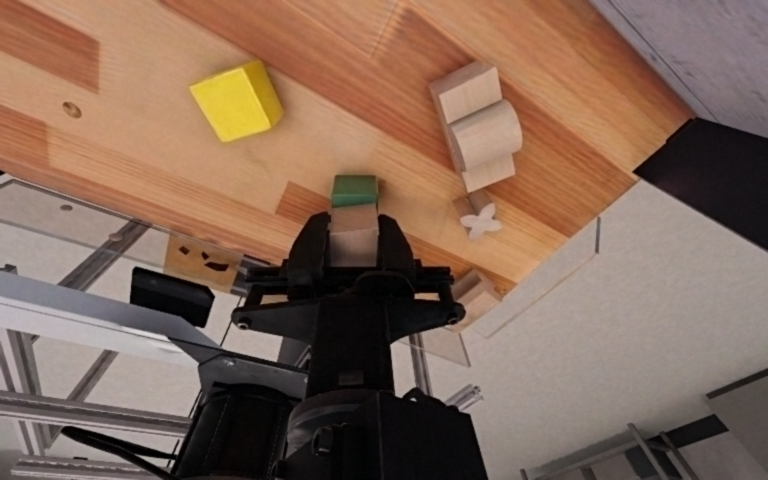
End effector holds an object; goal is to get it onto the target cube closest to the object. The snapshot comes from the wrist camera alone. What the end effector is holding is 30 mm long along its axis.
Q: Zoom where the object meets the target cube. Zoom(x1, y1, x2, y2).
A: zoom(300, 170, 400, 270)
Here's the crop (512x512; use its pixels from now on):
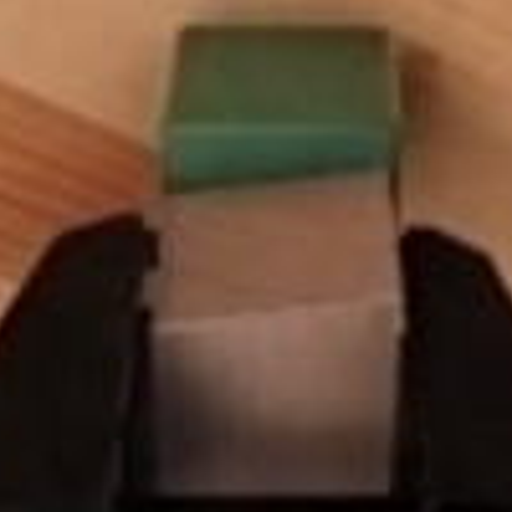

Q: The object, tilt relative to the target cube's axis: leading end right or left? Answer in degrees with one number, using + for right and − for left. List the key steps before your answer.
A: Leading end at (281,282)
20 mm back along its center line: (280,375)
If it were straight, that would be at (278,381)
The difference has a component of 2.6 px right
At about 8.81 px/mm, that's 2.6 / 8.81 = 0.3 mm
Its tail end leans asin(0.3 / 20) = 1° that way, so its leading end points left
Answer: -1

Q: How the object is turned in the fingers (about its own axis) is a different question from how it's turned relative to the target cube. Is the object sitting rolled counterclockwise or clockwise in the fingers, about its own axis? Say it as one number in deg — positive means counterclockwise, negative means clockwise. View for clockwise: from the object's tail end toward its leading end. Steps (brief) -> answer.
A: Across its leading end, its midline runs from (163,296) to (399,269)
Square in the fingers, that would run from (161,281) to (400,284)
So it's rolled about 9° counterclockwise
Answer: 9

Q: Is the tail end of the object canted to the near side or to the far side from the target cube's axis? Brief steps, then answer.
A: If it were straight, the object would be seen about 34° from end-on
It's seen about 32° from end-on
Its tail end leans 34 - 32 = 2° to the near side, so its leading end points to the far side
Answer: Near side

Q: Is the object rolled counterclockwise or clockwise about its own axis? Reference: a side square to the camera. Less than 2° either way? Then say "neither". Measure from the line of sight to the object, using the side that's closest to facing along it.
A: Counterclockwise

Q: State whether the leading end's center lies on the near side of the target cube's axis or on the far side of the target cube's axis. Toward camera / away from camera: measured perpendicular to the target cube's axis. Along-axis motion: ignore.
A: Far side

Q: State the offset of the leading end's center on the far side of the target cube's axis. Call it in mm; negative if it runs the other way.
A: 6.2

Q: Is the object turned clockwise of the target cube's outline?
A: No.

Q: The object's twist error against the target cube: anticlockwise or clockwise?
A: The twist error is anticlockwise.
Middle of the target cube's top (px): (282,228)
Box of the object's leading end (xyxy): [139, 165, 411, 389]
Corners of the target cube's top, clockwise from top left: (156,123), (401,124), (396,323), (173,324)
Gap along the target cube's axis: 2.8 mm
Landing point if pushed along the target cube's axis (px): (282,270)
